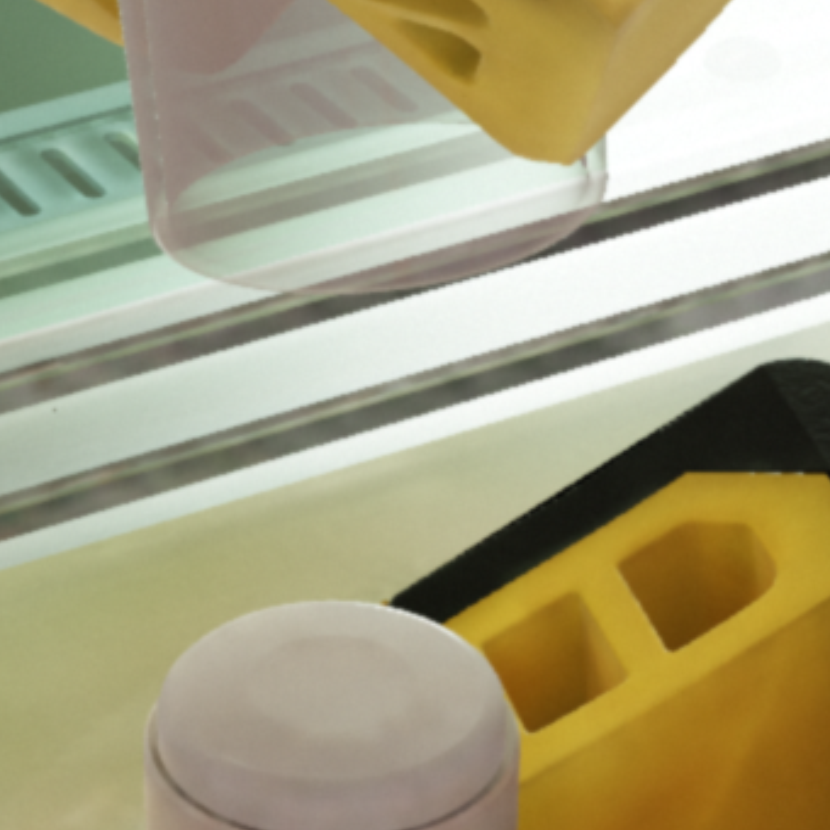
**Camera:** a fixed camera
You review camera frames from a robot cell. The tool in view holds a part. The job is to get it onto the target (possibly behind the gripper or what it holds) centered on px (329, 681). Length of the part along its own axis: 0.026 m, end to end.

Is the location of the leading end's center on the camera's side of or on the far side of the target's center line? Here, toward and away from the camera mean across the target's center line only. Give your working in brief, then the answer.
Leading end at x=378, y=204, target at x=329, y=681
Gap along the axis ≈ 27.9 mm
Pushed straight on, it lands at x=378, y=628
Its miss has a component of 53.3 px away from the camera
Scale that way ≈ 9.46 px/mm
Offset = 53.3 / 9.46 = 5.6 mm
=> Far side

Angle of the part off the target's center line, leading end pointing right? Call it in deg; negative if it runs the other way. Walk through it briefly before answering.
Leading end at x=378, y=204
10 mm back along its center line: x=361, y=27
If it were straight, that would be at x=377, y=33
The difference has a component of 16.0 px left
At about 18.66 px/mm, that's 16.0 / 18.66 = 0.9 mm
Its tail end leans asin(0.9 / 10) = 5° that way, so its leading end points right
=> 5

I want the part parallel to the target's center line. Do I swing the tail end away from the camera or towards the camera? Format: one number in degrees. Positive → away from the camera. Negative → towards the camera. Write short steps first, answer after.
If it were straight, the part would be seen about 63° from end-on
It's seen about 69° from end-on
Its tail end leans 69 - 63 = 6° away from the camera, so its leading end points towards the camera
=> -6

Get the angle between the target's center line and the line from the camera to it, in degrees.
56

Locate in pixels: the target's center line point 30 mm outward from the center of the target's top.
x=324, y=218

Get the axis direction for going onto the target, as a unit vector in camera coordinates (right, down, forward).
[0.03, 0.76, 0.64]

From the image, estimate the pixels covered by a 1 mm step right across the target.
17.0

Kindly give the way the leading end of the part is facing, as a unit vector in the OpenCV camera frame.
[0.11, 0.82, 0.56]
